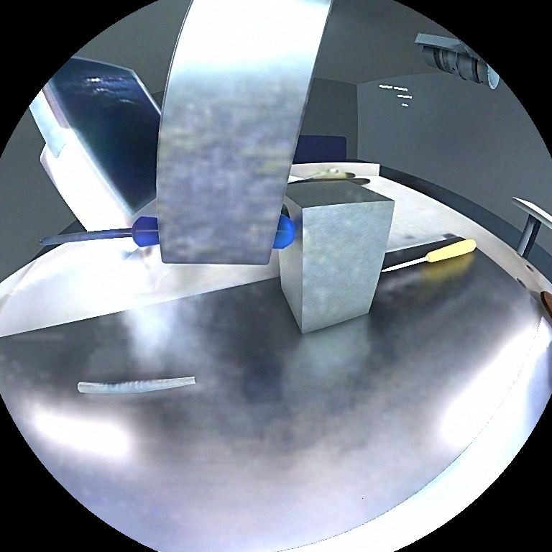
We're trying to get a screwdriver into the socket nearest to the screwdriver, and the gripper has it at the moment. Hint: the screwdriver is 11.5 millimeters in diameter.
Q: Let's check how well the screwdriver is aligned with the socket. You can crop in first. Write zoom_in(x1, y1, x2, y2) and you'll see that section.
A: zoom_in(240, 180, 360, 300)
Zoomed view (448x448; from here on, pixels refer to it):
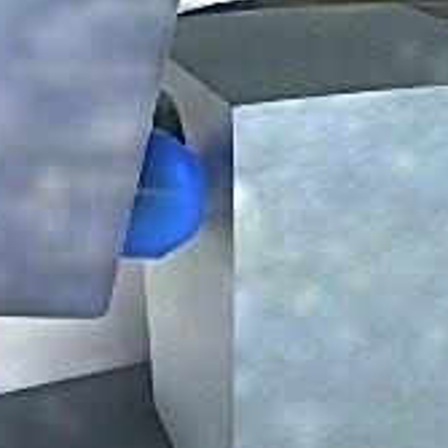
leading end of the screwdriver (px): [188, 196]
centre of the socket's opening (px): [169, 150]
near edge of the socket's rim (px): [186, 145]
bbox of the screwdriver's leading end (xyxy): [170, 142, 209, 250]
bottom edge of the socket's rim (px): [180, 212]
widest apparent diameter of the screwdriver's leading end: 108 px
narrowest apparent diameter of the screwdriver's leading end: 39 px
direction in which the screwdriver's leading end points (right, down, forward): [0.96, -0.02, 0.29]
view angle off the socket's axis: 75°
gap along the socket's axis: 1.3 mm
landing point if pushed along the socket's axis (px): [202, 194]
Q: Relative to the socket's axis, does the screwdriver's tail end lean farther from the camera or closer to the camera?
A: closer
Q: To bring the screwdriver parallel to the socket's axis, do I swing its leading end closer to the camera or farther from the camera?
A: closer
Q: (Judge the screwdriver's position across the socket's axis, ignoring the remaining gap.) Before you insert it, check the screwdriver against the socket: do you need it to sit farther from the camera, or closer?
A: Farther
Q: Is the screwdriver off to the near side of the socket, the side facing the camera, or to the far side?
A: near
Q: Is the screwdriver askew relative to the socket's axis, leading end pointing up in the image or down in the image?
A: down
